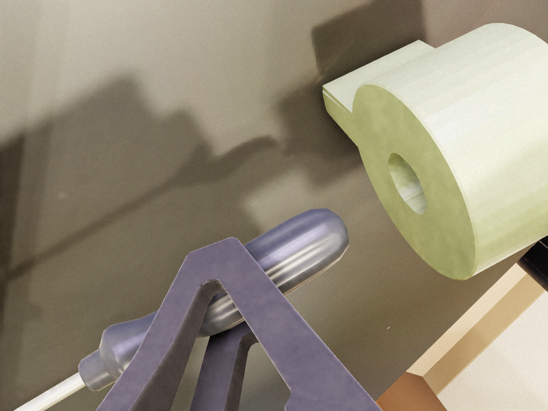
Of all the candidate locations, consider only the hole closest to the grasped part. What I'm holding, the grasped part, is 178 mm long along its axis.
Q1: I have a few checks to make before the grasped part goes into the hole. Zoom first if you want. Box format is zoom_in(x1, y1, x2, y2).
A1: zoom_in(230, 120, 450, 340)
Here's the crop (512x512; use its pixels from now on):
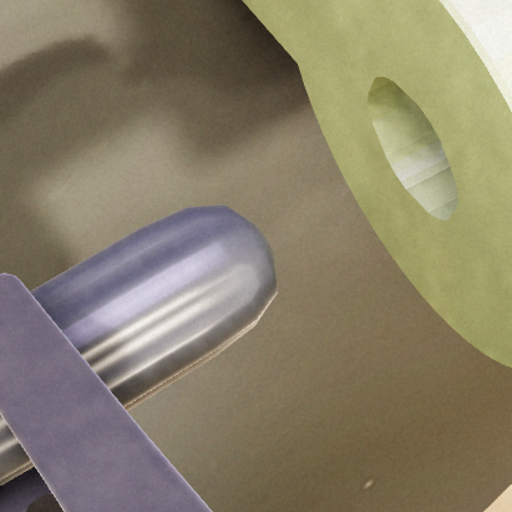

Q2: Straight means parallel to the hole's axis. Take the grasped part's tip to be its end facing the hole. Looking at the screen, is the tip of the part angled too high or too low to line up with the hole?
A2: Too high

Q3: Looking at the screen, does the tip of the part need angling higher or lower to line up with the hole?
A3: Lower
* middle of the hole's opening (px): x=411, y=148
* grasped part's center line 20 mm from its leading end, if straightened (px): x=114, y=317
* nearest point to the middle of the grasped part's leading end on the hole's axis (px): x=265, y=223
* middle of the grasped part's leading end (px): x=263, y=240
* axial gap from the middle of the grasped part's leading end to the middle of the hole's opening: 19.6 mm
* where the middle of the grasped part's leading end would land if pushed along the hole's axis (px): x=404, y=167
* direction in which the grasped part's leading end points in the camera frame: [0.86, -0.51, 0.07]
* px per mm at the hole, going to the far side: 3.0

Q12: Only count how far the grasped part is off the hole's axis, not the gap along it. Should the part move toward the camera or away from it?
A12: toward

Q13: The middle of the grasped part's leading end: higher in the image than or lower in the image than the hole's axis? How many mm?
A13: lower, 1.6 mm

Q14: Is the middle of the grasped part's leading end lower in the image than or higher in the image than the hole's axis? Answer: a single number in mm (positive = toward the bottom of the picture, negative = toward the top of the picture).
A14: 1.6

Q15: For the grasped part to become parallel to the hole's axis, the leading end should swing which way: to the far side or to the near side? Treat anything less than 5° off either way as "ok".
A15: ok
